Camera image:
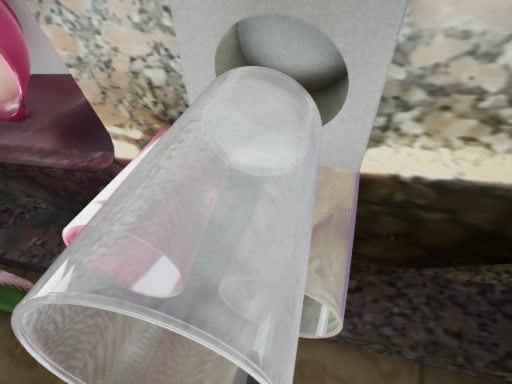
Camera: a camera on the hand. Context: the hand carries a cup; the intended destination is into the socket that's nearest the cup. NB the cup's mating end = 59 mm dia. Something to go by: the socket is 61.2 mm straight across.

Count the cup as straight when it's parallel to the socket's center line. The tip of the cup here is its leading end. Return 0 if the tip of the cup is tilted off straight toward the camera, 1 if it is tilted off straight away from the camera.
1
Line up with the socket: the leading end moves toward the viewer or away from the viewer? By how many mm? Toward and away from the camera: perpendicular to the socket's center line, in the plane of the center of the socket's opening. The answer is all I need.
Toward, 11.3 mm
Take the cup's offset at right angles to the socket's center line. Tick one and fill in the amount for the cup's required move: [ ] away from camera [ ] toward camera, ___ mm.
Toward camera, 11.3 mm
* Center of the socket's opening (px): [278, 81]
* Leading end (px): [260, 123]
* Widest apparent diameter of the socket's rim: 139 px
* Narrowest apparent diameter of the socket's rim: 114 px
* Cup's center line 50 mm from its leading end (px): [226, 200]
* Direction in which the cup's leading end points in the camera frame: [0.24, -0.66, 0.71]
